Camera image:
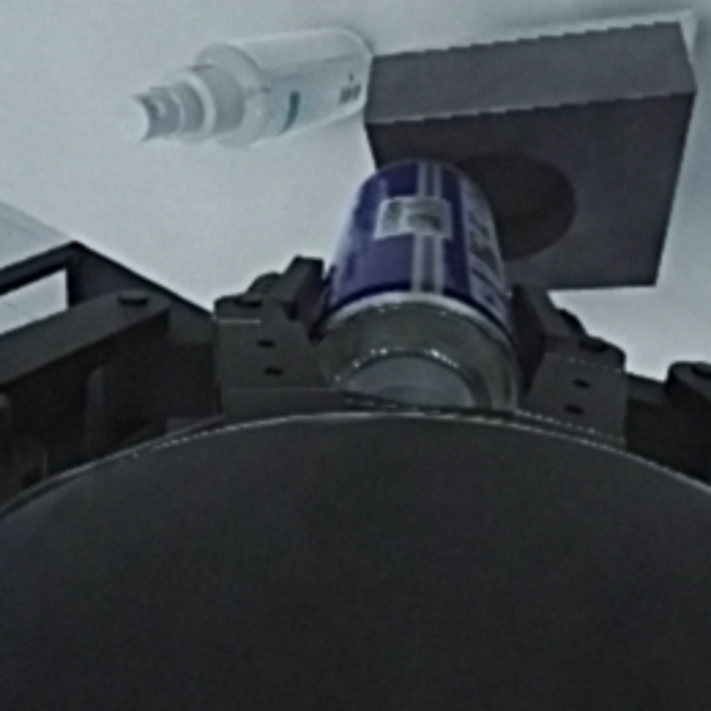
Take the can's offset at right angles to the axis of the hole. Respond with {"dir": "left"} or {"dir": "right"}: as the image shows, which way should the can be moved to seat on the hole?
{"dir": "right"}

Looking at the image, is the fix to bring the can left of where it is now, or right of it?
The fix is to bring it right.

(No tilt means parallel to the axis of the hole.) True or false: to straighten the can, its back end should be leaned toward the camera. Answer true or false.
false

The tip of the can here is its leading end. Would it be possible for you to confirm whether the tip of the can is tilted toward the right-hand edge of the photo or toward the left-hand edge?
It is tilted toward the left-hand edge.

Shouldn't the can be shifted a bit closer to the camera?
No

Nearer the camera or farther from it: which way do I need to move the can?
Farther from it.
